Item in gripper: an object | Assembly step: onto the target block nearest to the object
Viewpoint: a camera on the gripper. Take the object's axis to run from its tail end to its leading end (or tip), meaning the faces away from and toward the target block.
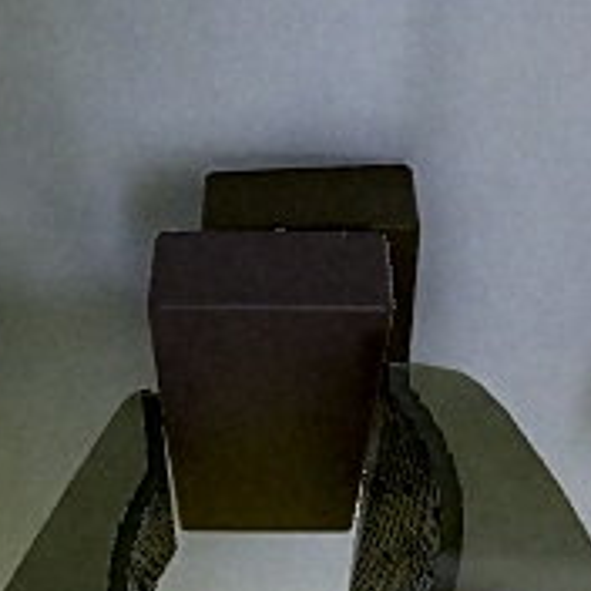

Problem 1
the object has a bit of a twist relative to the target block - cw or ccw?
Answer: cw

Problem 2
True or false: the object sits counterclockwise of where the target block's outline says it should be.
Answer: False.

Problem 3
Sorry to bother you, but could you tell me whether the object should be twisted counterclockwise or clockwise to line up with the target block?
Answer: Counterclockwise

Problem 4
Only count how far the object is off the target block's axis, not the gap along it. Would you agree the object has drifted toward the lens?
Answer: Yes

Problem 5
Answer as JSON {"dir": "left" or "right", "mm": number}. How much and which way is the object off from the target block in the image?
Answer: {"dir": "left", "mm": 7.2}

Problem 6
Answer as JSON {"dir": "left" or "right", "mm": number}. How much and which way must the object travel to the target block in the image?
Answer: {"dir": "right", "mm": 7.2}

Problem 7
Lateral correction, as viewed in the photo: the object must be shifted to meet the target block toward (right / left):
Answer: Right
